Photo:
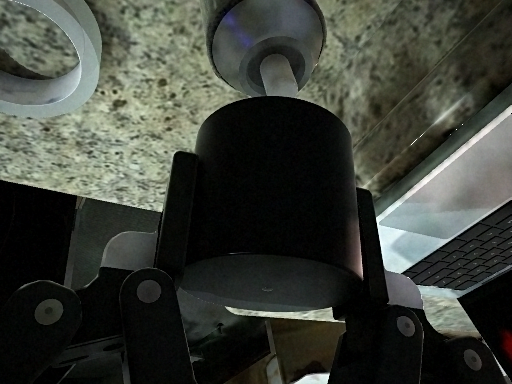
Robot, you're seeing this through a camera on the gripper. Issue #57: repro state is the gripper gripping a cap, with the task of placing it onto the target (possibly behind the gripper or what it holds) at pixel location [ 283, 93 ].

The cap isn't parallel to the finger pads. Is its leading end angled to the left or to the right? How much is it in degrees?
1° right
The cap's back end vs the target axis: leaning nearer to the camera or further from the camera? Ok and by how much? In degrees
4° further
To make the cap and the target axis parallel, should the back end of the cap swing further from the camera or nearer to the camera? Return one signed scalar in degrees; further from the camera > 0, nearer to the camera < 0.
-4
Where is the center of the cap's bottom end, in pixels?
(273, 150)
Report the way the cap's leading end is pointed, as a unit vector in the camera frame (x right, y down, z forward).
[0.06, -0.86, 0.51]
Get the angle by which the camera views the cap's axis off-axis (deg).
53
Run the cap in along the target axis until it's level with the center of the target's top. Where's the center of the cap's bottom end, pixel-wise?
(259, 99)
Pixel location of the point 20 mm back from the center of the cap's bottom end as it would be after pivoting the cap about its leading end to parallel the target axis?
(286, 197)
